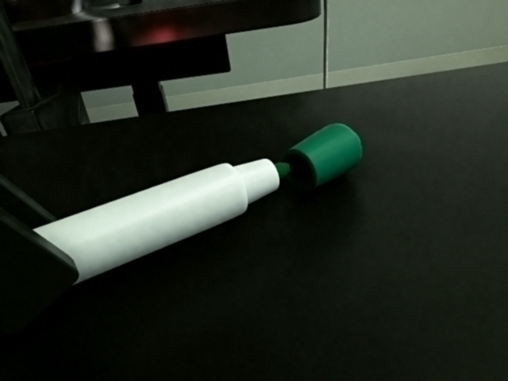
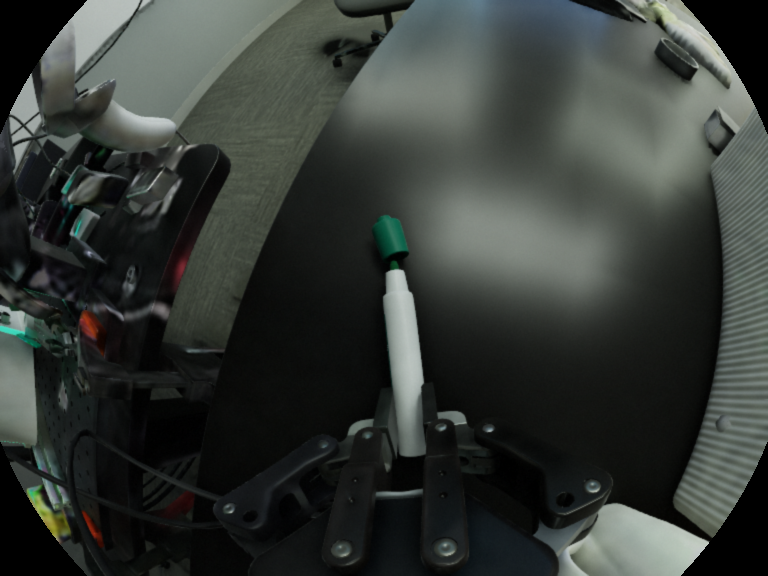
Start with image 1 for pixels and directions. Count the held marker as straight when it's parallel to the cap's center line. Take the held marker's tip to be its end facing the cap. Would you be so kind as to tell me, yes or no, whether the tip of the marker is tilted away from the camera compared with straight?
No
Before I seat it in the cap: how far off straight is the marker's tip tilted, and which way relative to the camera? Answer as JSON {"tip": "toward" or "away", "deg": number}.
{"tip": "toward", "deg": 6}
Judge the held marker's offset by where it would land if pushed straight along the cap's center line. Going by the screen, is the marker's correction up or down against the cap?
The correction is down on the screen.
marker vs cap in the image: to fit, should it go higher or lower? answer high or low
low
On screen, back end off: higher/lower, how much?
Higher, 7°
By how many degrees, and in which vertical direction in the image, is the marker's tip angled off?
7° down
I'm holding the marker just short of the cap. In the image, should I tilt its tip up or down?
Up
